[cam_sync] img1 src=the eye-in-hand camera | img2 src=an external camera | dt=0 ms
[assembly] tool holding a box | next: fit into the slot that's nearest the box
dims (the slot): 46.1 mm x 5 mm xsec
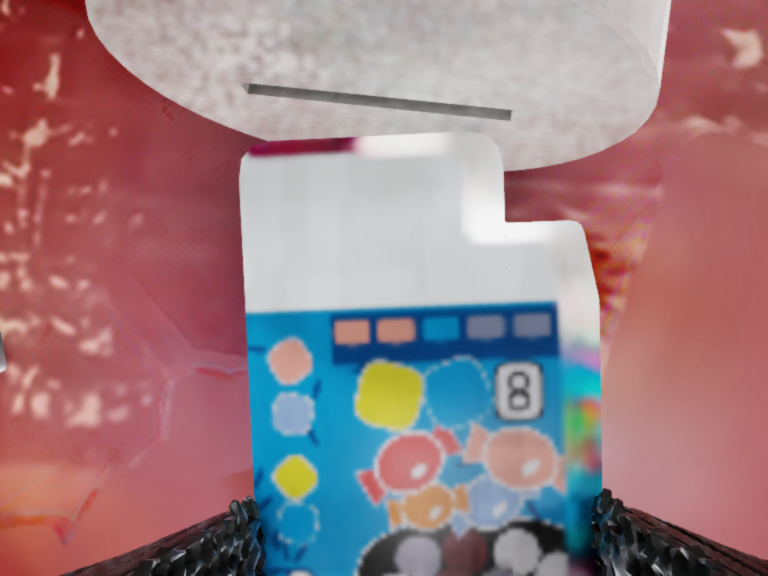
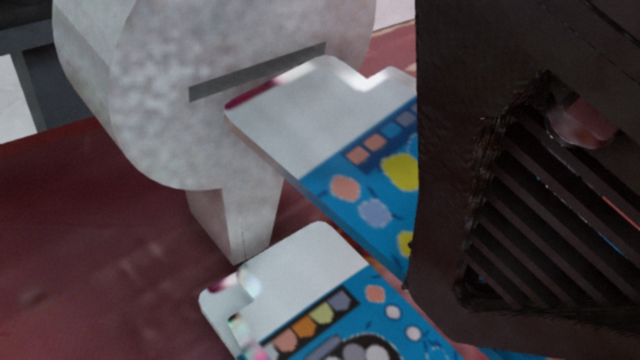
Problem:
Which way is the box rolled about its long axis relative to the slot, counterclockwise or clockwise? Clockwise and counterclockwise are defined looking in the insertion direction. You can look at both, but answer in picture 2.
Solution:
Clockwise
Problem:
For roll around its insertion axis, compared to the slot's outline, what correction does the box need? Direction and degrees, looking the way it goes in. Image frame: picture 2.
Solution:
Counterclockwise 2.3°
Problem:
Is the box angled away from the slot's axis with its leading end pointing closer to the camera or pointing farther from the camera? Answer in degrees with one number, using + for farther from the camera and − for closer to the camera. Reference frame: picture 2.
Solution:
-11.9
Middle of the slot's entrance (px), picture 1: (373, 101)
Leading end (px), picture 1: (367, 137)
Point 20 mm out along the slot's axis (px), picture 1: (356, 218)
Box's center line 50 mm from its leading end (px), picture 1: (379, 430)
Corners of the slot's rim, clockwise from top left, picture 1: (237, 82), (513, 110), (510, 121), (247, 93)
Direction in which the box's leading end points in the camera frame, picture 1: [-0.04, -1.00, -0.07]
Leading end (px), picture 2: (275, 80)
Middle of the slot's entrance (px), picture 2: (262, 69)
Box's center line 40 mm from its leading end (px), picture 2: (387, 170)
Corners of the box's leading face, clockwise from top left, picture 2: (220, 105), (323, 52), (321, 60), (219, 113)
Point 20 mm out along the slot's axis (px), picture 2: (306, 108)
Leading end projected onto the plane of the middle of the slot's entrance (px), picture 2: (262, 69)
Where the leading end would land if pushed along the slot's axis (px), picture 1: (372, 100)
